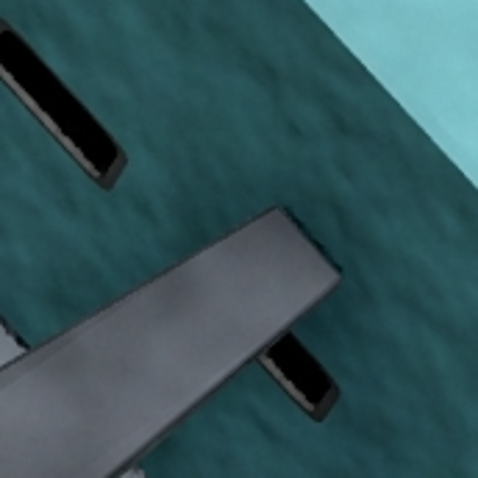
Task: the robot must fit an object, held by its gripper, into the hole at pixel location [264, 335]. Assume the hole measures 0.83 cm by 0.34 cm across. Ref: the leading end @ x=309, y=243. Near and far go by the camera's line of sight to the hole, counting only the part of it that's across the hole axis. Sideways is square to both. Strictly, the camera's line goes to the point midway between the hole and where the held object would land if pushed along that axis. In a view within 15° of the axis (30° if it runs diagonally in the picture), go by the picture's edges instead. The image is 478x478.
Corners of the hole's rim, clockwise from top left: x=217, y=255, x=333, y=382, x=310, y=415, x=195, y=289
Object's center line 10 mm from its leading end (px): x=160, y=351
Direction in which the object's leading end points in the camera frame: [0.68, -0.50, 0.53]
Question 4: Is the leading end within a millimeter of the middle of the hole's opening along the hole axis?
Yes
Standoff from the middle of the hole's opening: 0.0002 m
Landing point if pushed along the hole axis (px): x=312, y=241
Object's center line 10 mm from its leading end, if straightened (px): x=163, y=350
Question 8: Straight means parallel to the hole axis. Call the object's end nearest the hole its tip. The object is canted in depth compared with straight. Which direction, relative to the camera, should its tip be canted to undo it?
Away from the camera
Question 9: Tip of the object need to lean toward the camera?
No
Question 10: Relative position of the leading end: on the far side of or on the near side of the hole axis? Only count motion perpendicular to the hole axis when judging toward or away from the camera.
Near side
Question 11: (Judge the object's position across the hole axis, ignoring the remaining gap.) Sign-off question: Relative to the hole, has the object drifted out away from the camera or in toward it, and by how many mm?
In toward the camera, 8.3 mm
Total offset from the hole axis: 0.0086 m
